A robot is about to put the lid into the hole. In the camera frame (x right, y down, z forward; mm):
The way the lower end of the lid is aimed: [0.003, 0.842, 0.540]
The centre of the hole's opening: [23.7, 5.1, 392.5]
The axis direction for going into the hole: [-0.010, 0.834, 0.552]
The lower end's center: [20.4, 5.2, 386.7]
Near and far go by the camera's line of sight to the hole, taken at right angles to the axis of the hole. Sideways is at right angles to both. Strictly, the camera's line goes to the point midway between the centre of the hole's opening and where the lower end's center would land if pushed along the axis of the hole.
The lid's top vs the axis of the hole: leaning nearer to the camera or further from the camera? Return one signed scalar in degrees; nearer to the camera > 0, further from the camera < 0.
-1

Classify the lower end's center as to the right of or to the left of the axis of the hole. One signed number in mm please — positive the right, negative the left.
-3.0

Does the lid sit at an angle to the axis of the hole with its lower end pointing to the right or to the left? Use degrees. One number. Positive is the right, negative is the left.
1

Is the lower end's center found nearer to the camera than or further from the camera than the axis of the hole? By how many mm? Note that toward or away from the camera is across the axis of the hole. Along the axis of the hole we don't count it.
5.1 mm nearer
